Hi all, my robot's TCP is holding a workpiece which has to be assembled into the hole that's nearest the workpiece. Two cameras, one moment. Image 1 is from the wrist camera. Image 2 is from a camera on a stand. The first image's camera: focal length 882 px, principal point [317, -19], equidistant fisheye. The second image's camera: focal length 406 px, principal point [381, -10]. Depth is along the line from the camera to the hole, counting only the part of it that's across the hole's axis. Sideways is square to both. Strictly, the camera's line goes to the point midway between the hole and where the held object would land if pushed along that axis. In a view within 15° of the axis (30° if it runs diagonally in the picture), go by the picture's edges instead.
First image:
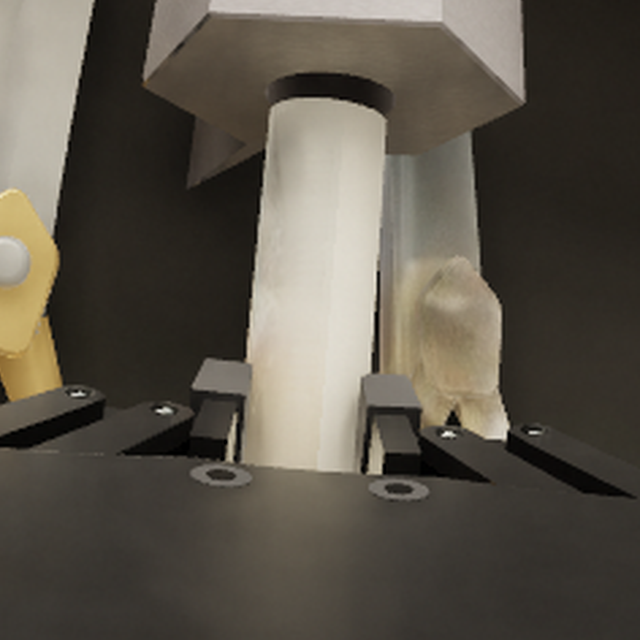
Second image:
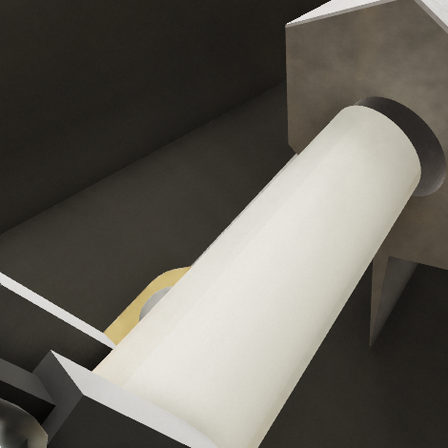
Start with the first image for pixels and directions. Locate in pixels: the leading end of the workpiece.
[328, 116]
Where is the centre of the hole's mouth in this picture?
[330, 98]
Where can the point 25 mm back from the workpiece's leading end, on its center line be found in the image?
[315, 273]
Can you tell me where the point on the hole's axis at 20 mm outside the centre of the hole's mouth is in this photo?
[321, 218]
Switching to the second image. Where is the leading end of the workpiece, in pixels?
[376, 148]
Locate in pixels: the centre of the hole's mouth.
[392, 147]
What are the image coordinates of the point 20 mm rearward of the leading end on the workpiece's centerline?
[300, 245]
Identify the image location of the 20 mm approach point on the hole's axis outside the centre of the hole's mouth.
[323, 230]
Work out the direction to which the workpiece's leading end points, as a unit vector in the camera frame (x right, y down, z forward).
[0.52, -0.38, 0.77]
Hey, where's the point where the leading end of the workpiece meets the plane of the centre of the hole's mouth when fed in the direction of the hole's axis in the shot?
[388, 135]
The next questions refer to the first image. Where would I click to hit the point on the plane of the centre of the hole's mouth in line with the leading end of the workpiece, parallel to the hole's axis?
[330, 92]
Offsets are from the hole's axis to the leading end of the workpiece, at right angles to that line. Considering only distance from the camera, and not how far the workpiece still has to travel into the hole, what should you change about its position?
Move it farther from the camera
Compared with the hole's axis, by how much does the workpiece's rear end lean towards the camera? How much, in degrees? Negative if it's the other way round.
-4
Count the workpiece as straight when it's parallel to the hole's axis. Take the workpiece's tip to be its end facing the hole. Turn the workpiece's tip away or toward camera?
away
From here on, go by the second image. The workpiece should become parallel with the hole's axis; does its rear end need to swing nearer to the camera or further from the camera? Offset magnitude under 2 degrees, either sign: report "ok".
Nearer
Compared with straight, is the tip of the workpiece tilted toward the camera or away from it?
The tip is tilted 3° toward the camera.
